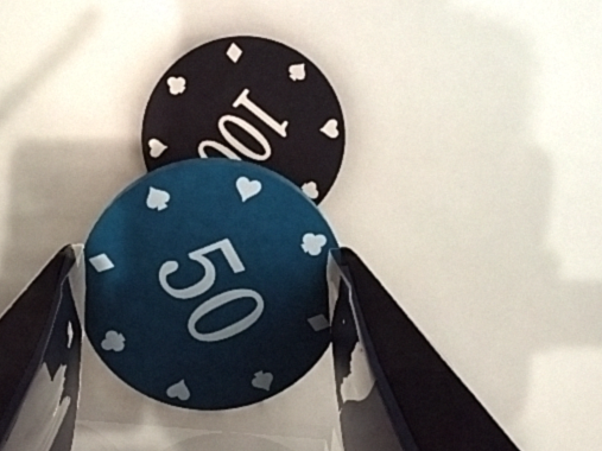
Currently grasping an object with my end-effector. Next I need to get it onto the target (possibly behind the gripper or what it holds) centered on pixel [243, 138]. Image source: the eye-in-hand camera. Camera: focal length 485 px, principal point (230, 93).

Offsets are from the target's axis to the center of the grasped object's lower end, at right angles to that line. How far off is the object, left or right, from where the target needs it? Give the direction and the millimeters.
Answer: 5.3 mm left

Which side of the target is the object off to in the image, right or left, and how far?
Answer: Left, 5.3 mm

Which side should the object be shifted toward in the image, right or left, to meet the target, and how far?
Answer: Right, 5.3 mm

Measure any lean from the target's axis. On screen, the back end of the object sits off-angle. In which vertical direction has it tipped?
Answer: Down

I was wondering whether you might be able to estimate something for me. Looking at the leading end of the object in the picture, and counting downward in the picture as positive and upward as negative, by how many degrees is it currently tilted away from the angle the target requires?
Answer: -6°

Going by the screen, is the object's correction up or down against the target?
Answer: The correction is up on the screen.
